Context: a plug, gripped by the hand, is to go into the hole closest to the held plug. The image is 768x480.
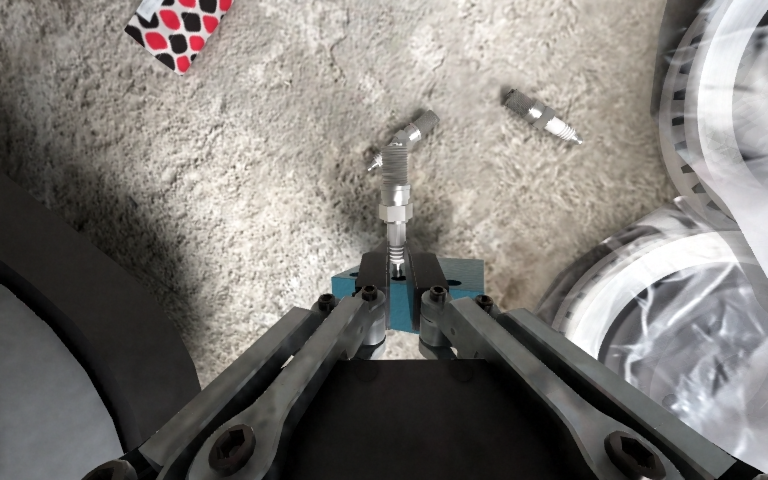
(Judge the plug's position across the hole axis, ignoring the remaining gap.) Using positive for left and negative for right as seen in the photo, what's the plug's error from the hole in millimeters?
+1.6 mm
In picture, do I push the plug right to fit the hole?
Yes
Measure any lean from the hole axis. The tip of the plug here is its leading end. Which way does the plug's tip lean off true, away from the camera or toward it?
Away
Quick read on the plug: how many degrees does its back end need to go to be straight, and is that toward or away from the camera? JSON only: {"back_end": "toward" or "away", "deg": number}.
{"back_end": "away", "deg": 13}
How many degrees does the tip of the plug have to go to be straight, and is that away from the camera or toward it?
13°, toward the camera
